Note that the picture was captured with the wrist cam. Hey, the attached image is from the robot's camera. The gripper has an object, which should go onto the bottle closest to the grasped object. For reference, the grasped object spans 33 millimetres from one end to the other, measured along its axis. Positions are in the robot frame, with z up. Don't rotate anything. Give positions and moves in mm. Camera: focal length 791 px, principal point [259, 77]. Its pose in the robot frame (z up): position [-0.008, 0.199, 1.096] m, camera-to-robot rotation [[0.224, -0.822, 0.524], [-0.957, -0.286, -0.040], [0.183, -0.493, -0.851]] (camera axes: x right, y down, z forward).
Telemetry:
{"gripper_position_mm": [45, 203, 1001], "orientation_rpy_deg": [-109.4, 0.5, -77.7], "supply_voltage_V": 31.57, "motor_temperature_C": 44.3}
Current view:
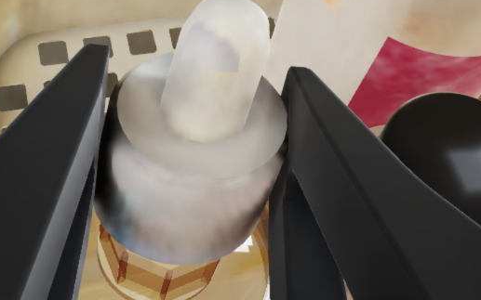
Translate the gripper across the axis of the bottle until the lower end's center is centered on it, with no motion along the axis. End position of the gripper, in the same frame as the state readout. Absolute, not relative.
[43, 203, 1001]
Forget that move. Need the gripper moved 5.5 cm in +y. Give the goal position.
[45, 258, 1001]
